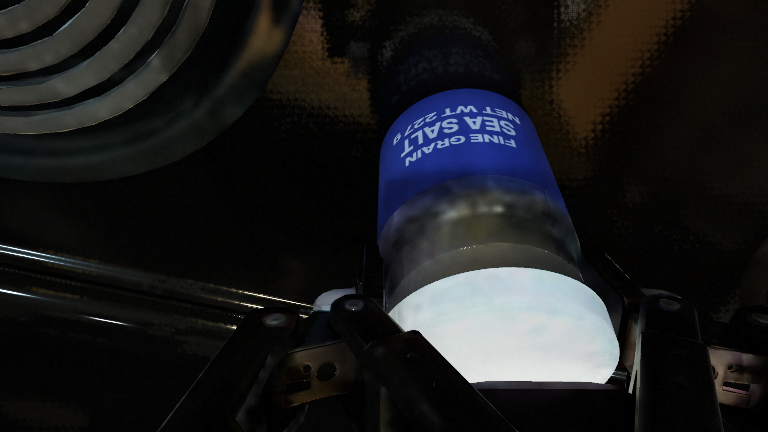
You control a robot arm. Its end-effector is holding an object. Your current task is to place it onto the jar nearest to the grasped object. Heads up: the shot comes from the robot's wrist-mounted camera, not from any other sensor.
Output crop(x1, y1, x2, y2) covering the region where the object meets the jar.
crop(300, 62, 670, 432)
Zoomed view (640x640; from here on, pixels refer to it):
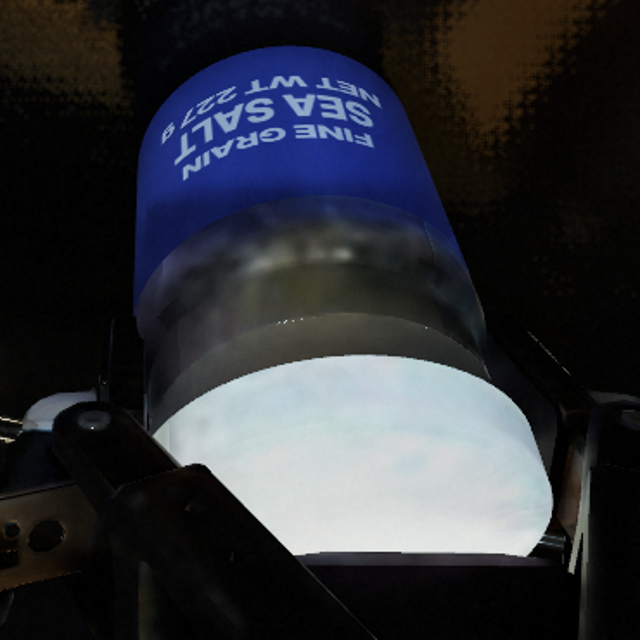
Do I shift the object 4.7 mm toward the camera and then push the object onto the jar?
Not yet. Tilt the object's tail end 3 degrees toward the camera, pivoting on its leading end. Then make that move, and guide it straight on.
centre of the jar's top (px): (320, 437)
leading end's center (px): (328, 478)
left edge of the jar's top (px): (153, 463)
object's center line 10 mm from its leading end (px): (338, 533)
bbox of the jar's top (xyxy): [150, 315, 496, 531]
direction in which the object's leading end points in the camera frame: [-0.01, -0.70, 0.72]
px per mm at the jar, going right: 6.0
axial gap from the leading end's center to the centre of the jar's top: 5.1 mm
